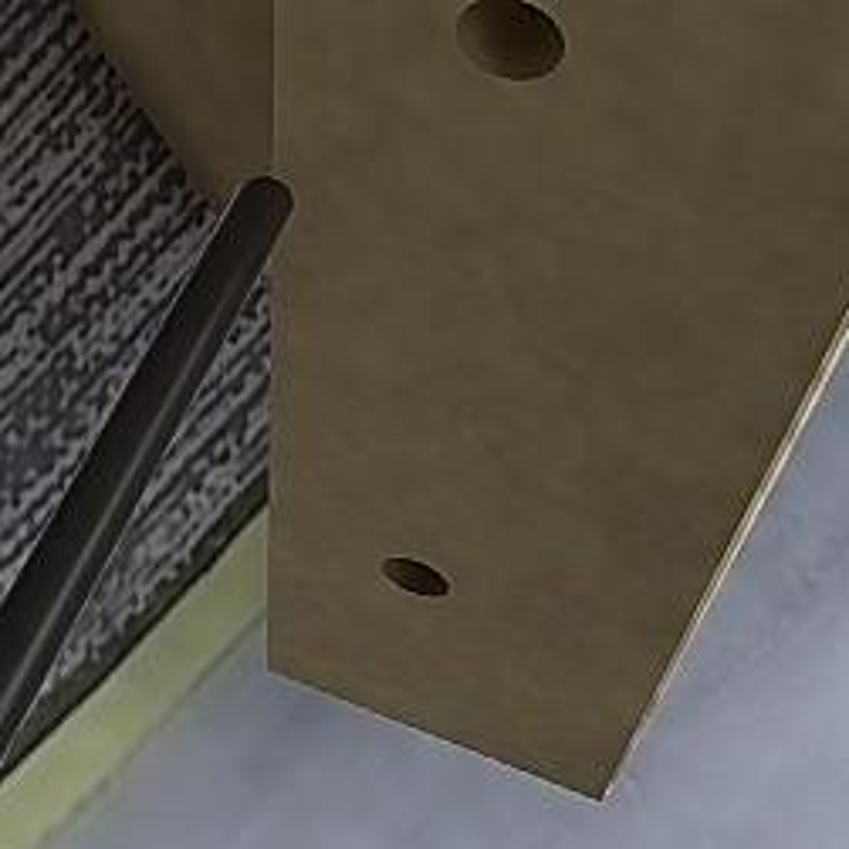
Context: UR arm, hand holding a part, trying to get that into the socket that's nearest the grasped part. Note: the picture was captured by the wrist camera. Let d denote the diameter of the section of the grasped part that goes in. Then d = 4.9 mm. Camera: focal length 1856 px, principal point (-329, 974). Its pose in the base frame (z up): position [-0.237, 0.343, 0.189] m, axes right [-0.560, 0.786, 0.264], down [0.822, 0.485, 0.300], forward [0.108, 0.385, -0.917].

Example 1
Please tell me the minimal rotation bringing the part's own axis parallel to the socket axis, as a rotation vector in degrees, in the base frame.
[0, 0, -1]
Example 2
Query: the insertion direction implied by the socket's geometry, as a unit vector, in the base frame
[-0.98, 0.00, -0.20]
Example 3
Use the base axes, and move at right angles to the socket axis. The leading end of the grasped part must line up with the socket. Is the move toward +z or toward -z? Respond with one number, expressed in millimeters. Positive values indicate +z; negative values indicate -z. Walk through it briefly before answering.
Move to the right ≈ 8.2 mm, along [-0.10, 0.87, 0.48]
Move further from the camera ≈ -5.1 mm, along [0.18, 0.49, -0.86]
z: 8.2 × 0.48 + -5.1 × -0.86 = 8.3 mm
Answer: 8.3
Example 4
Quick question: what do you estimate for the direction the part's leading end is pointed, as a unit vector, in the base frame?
[-0.98, -0.01, -0.20]
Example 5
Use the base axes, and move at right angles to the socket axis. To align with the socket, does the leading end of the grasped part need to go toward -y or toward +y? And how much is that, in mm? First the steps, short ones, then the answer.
Move to the right ≈ 8.2 mm, along [-0.10, 0.87, 0.48]
Move further from the camera ≈ -5.1 mm, along [0.18, 0.49, -0.86]
y: 8.2 × 0.87 + -5.1 × 0.49 = 4.6 mm
Answer: +y, 4.6 mm
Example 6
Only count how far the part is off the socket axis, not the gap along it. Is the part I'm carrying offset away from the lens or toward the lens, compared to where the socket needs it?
It's offset away from the lens.
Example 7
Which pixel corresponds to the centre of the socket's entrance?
(509, 39)
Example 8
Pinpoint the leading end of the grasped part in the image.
(272, 189)
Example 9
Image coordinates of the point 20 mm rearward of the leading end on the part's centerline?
(122, 459)
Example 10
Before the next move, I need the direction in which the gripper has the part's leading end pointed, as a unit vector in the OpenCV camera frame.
[0.49, -0.87, 0.08]
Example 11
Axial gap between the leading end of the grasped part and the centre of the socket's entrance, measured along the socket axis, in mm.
11.8 mm
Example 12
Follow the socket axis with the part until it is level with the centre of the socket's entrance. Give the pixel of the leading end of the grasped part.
(359, 34)
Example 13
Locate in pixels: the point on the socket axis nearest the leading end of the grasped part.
(418, 202)
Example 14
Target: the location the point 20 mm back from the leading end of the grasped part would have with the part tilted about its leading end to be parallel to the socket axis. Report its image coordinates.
(120, 457)
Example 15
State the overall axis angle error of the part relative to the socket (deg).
1 degree
